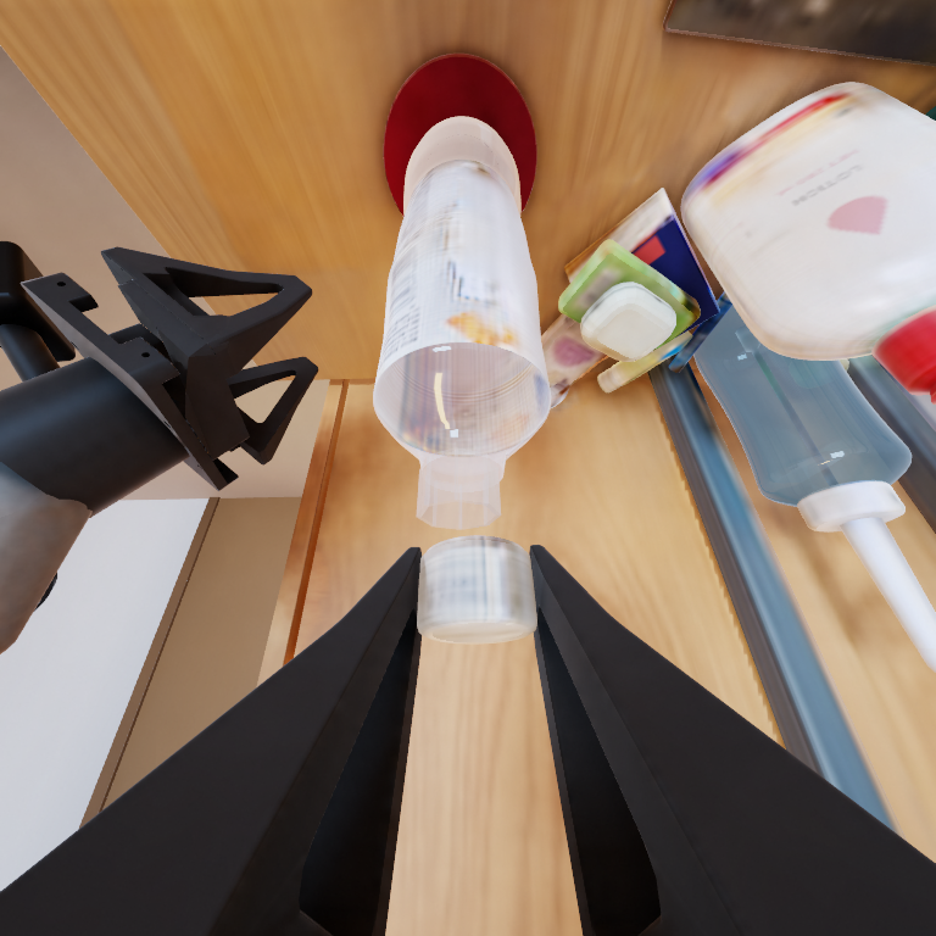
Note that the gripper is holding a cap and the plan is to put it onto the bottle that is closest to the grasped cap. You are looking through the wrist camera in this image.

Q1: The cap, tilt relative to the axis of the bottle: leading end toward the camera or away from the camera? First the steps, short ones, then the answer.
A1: If it were straight, the cap would be seen about 76° from end-on
It's seen about 67° from end-on
Its tail end leans 76 - 67 = 9° toward the camera, so its leading end points away from the camera
Final answer: away
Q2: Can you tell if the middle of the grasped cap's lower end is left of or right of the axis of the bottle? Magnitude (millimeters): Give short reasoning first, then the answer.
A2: Leading end at (475, 556), bottle at (458, 516)
Gap along the axis ≈ 11.2 mm
Pushed straight on, it lands at (474, 517)
Its miss has a component of 16.0 px right
Scale that way ≈ 3.5 px/mm
Offset = 16.0 / 3.5 = 4.6 mm
Final answer: right, 4.6 mm
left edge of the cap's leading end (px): (425, 556)
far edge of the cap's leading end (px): (474, 573)
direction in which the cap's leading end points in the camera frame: [-0.01, -0.80, 0.60]
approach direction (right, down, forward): [-0.01, -0.87, 0.48]
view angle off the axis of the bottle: 69°
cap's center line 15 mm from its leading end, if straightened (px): (476, 616)
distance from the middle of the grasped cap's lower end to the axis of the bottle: 4.6 mm
